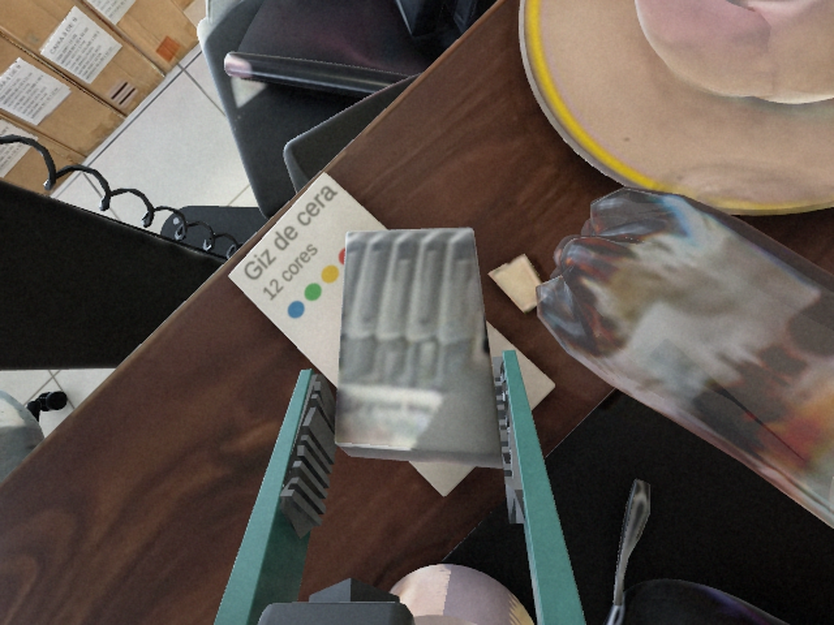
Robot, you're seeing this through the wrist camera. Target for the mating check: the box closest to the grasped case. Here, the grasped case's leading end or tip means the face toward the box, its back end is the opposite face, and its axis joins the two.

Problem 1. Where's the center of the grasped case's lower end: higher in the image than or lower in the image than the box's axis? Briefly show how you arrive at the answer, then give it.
Leading end at x=419, y=345, box at x=378, y=325
Gap along the axis ≈ 46.9 mm
Pushed straight on, it lands at x=434, y=348
Its miss has a component of 23.7 px down in the image
Scale that way ≈ 1.89 px/mm
Offset = 23.7 / 1.89 = 12.5 mm
Answer: Lower
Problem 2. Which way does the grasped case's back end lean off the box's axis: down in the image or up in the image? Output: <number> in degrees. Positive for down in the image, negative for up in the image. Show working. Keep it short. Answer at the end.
Leading end at x=419, y=345
10 mm back along its center line: x=414, y=335
If it were straight, that would be at x=415, y=344
The difference has a component of 9.1 px up in the image
At about 2.55 px/mm, that's 9.1 / 2.55 = 3.6 mm
Its back end leans asin(3.6 / 10) = 21° that way, so its leading end points down in the image
Answer: -21
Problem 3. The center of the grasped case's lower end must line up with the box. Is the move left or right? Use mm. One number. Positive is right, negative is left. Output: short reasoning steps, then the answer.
Leading end at x=419, y=345, box at x=378, y=325
Gap along the axis ≈ 46.9 mm
Pushed straight on, it lands at x=434, y=348
Its miss has a component of 56.5 px right
Scale that way ≈ 1.86 px/mm
Offset = 56.5 / 1.86 = 30.4 mm
Answer: -30.4
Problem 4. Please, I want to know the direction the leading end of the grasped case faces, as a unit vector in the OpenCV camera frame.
[0.20, 0.46, 0.87]
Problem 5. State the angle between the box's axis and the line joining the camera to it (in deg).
16°
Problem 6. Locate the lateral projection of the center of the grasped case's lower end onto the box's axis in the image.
x=349, y=316
